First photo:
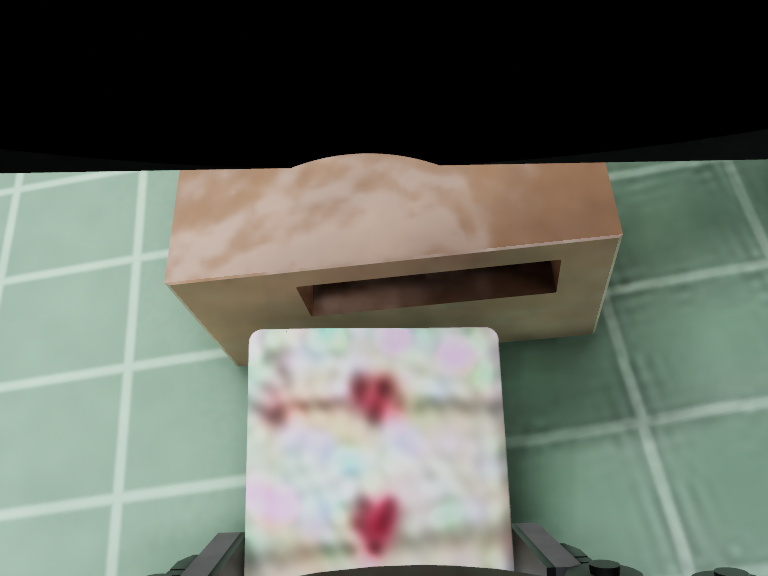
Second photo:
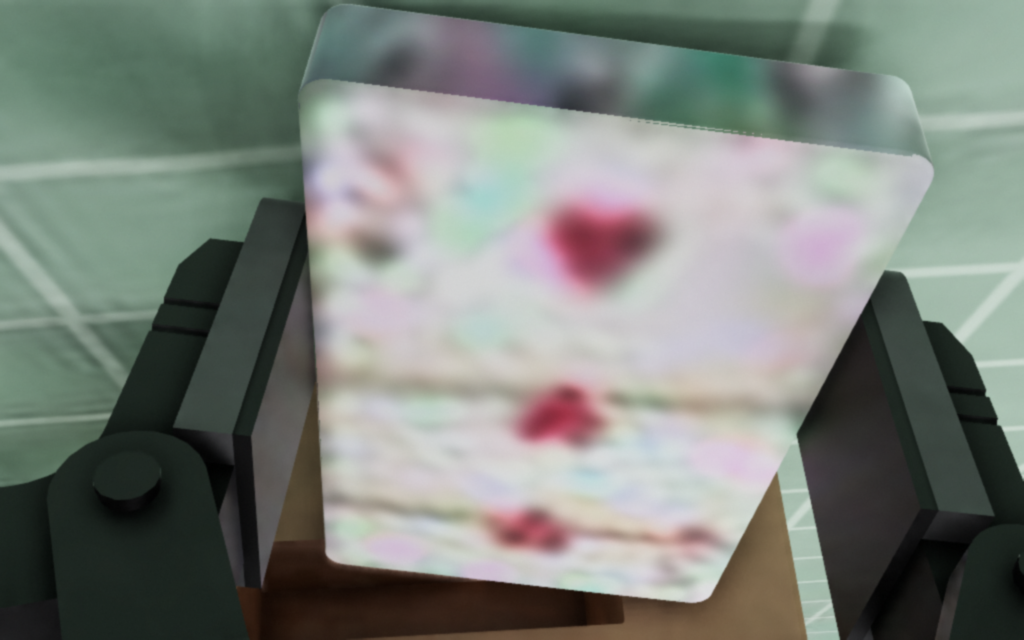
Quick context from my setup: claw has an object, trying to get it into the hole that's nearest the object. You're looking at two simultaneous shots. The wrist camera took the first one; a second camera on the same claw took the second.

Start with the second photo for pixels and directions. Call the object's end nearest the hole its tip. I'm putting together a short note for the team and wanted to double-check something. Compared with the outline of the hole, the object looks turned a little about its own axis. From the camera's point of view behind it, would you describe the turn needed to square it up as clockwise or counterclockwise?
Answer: Counterclockwise

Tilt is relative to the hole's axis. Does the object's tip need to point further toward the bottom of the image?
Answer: No

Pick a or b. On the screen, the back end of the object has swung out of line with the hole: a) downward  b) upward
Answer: b

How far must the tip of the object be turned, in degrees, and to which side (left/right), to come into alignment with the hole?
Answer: 1.6 degrees, right

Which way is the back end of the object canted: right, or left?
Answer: It's canted right.

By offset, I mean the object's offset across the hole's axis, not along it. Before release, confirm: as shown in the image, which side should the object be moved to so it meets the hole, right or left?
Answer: Left

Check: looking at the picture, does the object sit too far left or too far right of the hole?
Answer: Too far right

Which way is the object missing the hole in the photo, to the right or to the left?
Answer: It's missing it to the right.

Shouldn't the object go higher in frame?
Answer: No

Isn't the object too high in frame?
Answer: Yes
